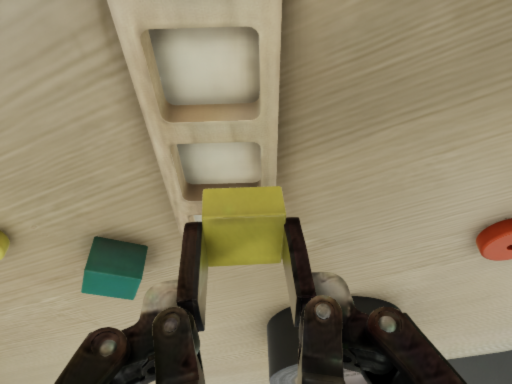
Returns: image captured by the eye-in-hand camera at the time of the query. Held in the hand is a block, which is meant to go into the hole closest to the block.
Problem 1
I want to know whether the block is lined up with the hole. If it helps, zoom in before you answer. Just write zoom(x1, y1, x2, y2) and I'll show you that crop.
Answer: zoom(150, 100, 410, 360)
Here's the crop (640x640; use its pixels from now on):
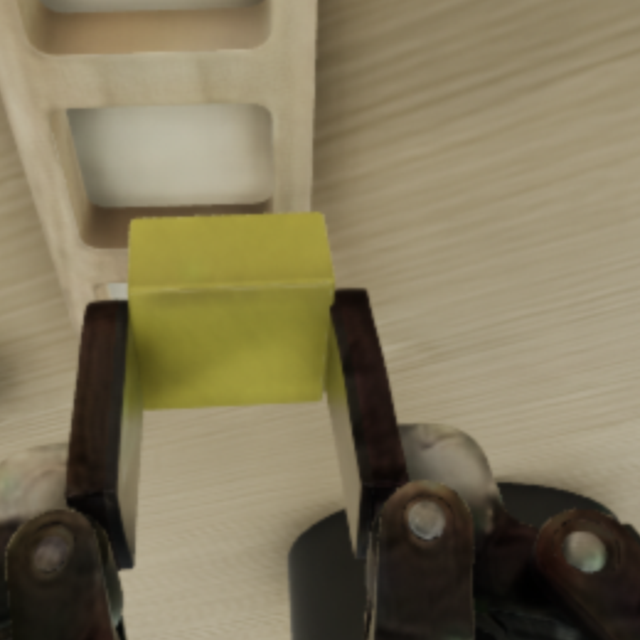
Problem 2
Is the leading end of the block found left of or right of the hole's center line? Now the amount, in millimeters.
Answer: 11 mm right
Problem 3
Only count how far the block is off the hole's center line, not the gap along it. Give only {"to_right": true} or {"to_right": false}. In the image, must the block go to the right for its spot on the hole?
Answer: {"to_right": false}
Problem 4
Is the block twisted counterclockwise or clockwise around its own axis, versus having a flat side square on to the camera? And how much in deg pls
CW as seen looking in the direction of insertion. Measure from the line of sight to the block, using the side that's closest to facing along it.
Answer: 2.5° clockwise
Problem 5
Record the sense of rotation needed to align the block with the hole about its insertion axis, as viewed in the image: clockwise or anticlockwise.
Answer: anticlockwise
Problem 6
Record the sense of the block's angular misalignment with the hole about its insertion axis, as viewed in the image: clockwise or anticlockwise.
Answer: clockwise
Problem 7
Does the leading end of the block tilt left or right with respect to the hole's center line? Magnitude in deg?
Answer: 2.6° left
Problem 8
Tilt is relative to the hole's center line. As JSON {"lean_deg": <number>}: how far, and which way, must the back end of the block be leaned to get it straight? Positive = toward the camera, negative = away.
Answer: {"lean_deg": -6.8}
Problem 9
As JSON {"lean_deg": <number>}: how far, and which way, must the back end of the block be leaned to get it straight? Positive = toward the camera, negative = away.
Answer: {"lean_deg": -6.8}
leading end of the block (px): (227, 277)
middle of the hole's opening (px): (170, 183)
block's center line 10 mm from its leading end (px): (230, 321)
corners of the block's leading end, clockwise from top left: (129, 215), (323, 208), (312, 331), (142, 339)
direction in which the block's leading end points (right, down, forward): [-0.08, -0.68, 0.73]
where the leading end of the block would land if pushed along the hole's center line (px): (227, 183)
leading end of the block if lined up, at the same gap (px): (164, 277)
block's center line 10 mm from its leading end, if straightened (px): (227, 325)
